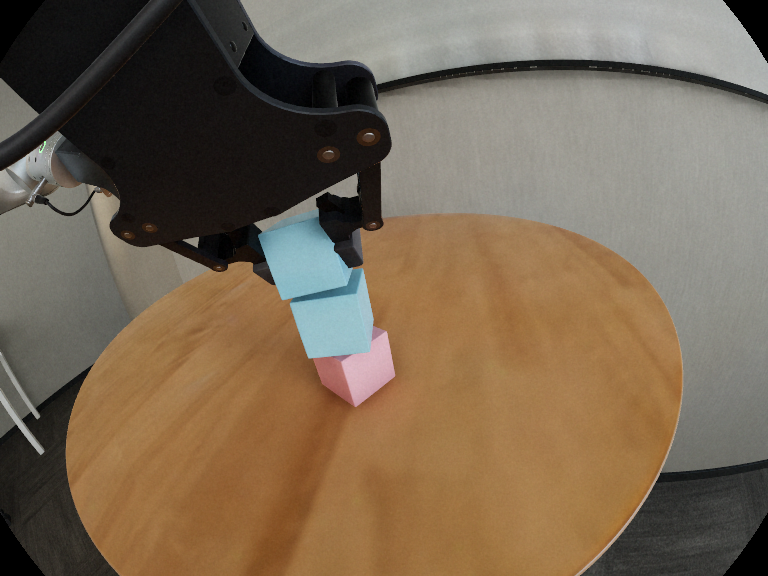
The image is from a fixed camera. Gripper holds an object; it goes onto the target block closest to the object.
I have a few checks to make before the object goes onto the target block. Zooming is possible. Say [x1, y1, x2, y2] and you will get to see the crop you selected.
[240, 190, 390, 340]
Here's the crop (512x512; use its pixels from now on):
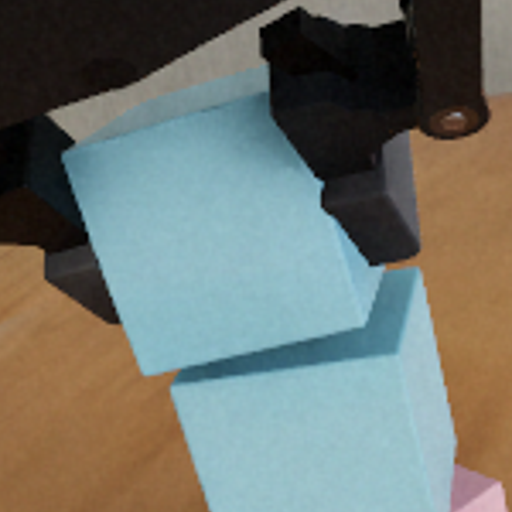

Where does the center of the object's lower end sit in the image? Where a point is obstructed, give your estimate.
x=275, y=306

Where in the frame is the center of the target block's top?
x=301, y=320

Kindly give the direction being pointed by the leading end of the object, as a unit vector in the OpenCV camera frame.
[0.24, 0.89, 0.39]

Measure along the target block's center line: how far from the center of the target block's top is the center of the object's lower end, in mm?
3 mm

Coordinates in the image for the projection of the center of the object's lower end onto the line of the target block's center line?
x=297, y=303

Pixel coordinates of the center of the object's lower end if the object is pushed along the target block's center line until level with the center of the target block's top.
x=280, y=324

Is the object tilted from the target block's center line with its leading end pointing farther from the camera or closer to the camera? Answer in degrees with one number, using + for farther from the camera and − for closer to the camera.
-1

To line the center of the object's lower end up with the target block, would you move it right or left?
right

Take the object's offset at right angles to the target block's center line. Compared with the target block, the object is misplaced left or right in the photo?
Left

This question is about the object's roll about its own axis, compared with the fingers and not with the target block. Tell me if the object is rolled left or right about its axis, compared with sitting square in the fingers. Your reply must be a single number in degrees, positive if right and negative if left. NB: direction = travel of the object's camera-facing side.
1

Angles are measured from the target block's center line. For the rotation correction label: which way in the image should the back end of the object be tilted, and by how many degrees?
Right, 4°

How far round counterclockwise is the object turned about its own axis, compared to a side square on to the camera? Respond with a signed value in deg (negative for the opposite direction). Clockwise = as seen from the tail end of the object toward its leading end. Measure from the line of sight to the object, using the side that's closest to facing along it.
-19
